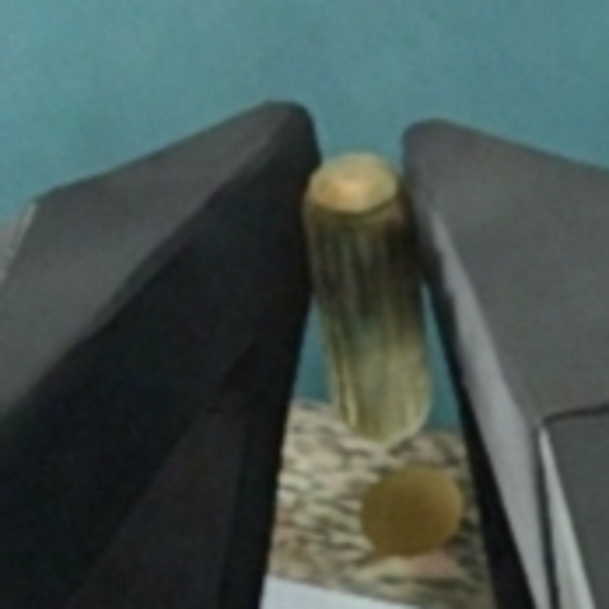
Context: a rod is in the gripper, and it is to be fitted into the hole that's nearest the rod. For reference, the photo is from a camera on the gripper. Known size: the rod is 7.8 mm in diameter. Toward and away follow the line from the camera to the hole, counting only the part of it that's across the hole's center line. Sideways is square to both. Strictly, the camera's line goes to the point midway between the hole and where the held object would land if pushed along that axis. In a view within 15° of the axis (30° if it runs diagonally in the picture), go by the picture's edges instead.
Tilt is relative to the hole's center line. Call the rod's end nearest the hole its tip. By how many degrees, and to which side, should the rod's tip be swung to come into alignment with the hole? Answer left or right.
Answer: 10.3 degrees, right

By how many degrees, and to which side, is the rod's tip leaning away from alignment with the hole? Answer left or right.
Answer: 10.3 degrees, left

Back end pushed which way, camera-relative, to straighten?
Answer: Toward the camera.

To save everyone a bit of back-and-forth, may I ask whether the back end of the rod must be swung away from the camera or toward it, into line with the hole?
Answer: Toward

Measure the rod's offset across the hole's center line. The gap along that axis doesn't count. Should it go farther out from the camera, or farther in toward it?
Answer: Farther in toward the camera, 6.4 mm.

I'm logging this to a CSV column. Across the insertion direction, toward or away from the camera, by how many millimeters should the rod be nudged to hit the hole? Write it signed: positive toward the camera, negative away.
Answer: 6.4

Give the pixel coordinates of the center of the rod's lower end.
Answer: [384, 415]

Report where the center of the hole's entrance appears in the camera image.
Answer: [410, 511]

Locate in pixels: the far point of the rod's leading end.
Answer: [369, 383]

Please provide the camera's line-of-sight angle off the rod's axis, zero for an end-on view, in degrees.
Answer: 41.2°

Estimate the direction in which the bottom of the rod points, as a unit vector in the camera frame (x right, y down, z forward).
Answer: [0.08, 0.72, 0.68]

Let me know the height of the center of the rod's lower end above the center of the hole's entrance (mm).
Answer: 3.9 mm

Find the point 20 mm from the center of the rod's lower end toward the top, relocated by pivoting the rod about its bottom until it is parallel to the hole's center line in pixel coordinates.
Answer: [321, 265]

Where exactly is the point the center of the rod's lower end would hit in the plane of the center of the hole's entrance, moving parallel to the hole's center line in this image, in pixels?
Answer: [395, 441]
